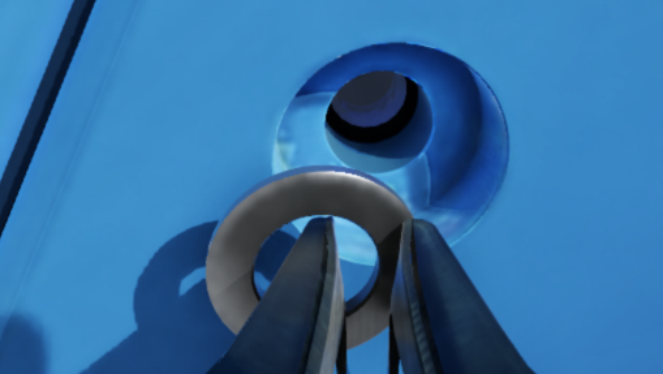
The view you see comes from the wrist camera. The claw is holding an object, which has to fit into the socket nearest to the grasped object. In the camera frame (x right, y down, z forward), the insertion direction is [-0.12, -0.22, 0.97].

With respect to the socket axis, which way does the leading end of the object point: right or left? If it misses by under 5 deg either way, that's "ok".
ok
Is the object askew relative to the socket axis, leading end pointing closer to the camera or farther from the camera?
Closer
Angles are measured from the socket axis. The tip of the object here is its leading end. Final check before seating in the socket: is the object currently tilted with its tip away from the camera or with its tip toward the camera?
It is tilted with its tip 5° toward the camera.
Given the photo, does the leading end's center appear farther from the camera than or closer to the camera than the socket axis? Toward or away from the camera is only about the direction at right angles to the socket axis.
Farther
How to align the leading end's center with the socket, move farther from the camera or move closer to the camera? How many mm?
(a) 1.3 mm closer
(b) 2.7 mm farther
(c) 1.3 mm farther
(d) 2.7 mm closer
d
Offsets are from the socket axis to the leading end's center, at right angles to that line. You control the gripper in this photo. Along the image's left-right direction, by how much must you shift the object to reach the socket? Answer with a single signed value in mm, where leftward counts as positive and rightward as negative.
-15.1 mm
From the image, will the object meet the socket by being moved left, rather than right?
No
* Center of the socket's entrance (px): (393, 157)
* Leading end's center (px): (315, 258)
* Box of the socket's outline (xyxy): [273, 43, 508, 264]
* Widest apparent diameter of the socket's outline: 238 px
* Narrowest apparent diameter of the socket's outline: 217 px
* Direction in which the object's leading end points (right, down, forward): [-0.15, -0.29, 0.95]
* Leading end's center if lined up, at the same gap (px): (416, 215)
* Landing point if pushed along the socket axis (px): (309, 193)
